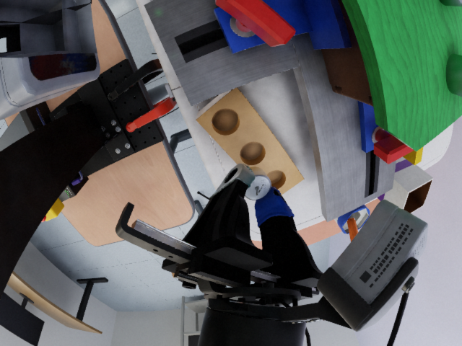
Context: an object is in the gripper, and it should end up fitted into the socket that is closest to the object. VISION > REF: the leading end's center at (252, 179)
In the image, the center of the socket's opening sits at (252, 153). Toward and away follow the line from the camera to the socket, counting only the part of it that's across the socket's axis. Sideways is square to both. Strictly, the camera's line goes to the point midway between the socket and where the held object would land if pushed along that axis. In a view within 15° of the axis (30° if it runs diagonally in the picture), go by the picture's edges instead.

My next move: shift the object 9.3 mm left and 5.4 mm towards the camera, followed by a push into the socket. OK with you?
No. That move goes the wrong way. Swing the object's tail end 6 degrees left, pivoting on its leading end. Shift the object 9.3 mm right and 5.4 mm towards the camera. Then slide it straight in.

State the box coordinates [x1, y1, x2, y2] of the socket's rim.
[240, 141, 265, 165]

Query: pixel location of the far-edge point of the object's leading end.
(256, 189)

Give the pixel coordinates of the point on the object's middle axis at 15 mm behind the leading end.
(257, 188)

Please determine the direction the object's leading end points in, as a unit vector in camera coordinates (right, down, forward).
[-0.19, -0.46, 0.87]

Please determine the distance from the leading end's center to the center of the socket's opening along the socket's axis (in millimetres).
33.1

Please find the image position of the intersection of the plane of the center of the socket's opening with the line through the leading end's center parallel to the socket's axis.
(246, 161)

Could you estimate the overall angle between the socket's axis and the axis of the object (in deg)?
6
